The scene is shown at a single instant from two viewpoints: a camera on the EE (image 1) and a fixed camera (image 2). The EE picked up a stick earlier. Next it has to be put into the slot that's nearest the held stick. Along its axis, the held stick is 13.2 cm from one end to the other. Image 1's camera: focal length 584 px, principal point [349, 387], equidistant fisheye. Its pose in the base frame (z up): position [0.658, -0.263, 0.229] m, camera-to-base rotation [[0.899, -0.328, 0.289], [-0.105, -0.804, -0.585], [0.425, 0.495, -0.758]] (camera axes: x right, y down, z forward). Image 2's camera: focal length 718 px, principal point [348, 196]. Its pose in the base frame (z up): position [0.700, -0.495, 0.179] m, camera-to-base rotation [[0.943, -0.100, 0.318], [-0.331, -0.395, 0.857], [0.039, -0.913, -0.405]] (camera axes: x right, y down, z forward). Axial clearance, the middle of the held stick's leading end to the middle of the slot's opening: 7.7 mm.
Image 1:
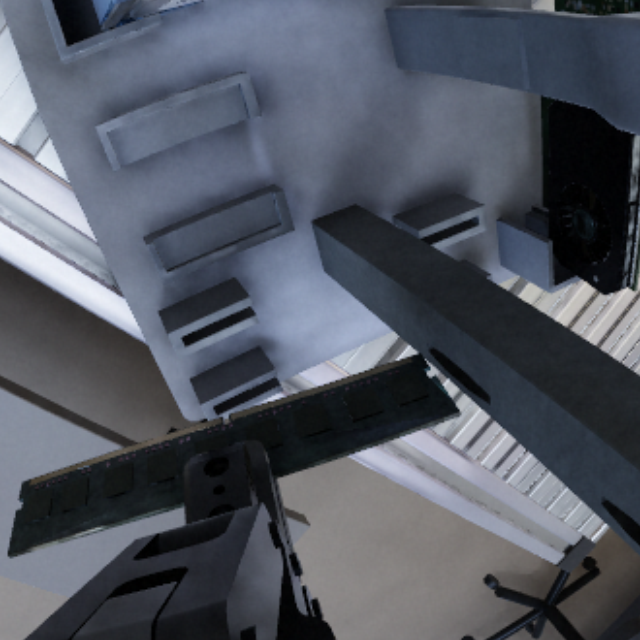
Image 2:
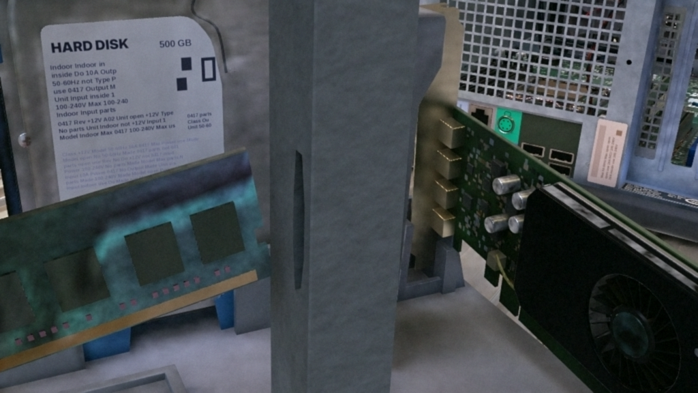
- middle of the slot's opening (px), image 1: [456, 372]
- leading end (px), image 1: [439, 382]
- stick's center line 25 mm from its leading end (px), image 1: [356, 409]
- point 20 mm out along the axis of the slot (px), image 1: [398, 401]
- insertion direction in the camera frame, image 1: [0.88, -0.42, 0.22]
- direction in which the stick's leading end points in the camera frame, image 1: [0.95, -0.31, 0.09]
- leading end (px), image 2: [260, 213]
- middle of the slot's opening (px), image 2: [298, 226]
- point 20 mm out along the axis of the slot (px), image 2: [206, 242]
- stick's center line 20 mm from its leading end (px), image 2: [166, 244]
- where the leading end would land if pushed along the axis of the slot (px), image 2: [294, 208]
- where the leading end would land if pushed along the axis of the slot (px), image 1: [462, 371]
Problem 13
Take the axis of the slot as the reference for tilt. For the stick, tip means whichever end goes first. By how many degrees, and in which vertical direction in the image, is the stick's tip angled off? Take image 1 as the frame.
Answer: 8° down
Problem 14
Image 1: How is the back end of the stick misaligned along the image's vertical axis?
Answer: Tilted up
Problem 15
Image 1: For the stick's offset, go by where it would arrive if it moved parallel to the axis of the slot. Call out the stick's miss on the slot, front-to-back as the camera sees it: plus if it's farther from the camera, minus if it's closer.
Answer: -4.0 mm
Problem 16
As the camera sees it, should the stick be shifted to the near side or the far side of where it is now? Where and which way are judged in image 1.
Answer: the far side
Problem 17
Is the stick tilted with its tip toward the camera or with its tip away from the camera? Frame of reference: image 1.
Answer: It's tilted 7° with its tip toward the camera.
